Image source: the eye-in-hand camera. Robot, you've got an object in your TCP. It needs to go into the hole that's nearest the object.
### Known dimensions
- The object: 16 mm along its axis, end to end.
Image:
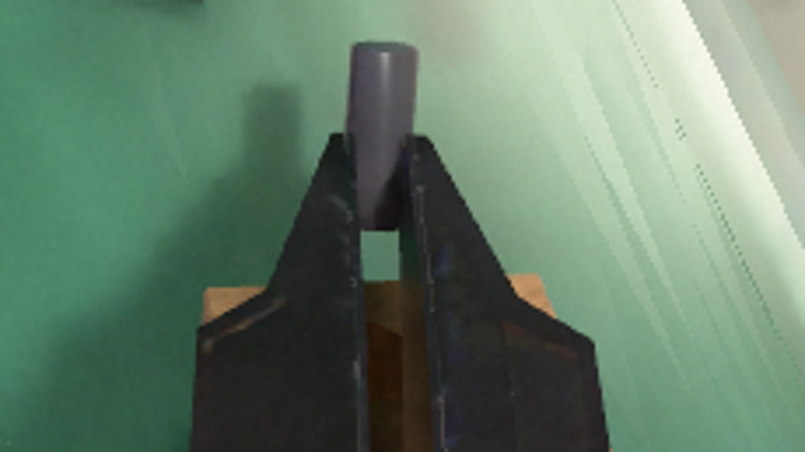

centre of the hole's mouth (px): (357, 361)
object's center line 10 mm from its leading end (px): (380, 109)
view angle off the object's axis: 73°
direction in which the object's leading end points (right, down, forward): [-0.06, 0.99, 0.16]
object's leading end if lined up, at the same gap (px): (365, 280)

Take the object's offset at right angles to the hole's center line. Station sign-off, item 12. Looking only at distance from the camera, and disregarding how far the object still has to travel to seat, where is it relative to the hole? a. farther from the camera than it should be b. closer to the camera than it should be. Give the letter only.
a

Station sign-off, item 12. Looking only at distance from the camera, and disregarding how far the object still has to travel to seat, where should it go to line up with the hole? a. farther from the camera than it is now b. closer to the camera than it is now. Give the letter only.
b

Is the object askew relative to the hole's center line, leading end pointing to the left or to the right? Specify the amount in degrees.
2° right

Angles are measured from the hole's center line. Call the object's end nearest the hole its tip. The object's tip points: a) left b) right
b

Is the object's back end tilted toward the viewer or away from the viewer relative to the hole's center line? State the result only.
away
